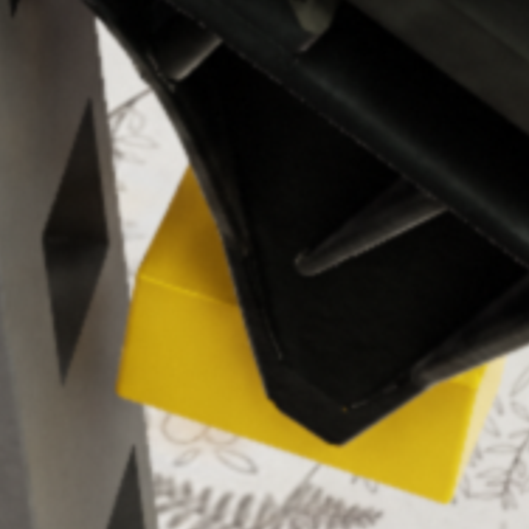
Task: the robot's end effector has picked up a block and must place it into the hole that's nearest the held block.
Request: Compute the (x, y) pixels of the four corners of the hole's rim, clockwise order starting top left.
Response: [90, 93], [109, 245], [61, 389], [41, 237]
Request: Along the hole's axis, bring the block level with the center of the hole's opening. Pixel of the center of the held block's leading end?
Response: [84, 268]
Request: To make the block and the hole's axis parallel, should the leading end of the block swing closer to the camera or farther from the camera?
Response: farther
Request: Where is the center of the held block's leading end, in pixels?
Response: [151, 275]
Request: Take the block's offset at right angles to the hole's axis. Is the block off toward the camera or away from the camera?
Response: away from the camera
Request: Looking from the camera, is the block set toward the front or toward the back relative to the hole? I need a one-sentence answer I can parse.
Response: It is set toward the back.
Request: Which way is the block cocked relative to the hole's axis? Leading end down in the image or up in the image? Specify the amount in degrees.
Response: 13 deg up
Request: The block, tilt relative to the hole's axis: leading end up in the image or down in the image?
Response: up
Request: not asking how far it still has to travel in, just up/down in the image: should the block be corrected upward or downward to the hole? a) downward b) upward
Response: b
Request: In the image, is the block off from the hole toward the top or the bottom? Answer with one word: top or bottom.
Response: bottom
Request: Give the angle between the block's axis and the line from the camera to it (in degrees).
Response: 82
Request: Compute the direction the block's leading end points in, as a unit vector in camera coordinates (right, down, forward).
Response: [-0.94, -0.31, 0.12]
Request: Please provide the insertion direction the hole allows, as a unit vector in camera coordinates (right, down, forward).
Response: [-0.97, -0.10, 0.20]
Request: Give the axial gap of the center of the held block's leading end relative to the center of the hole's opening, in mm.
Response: 10
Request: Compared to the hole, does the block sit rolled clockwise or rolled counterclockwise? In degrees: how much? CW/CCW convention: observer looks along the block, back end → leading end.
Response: 1 deg clockwise
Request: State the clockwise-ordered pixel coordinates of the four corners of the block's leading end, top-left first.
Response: [191, 154], [168, 277], [112, 396], [134, 273]
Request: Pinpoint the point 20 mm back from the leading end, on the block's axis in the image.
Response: [287, 320]
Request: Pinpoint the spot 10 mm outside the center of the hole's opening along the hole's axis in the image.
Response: [146, 248]
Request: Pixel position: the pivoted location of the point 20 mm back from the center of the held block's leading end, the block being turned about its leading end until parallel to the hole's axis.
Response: [291, 289]
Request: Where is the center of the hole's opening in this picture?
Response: [76, 241]
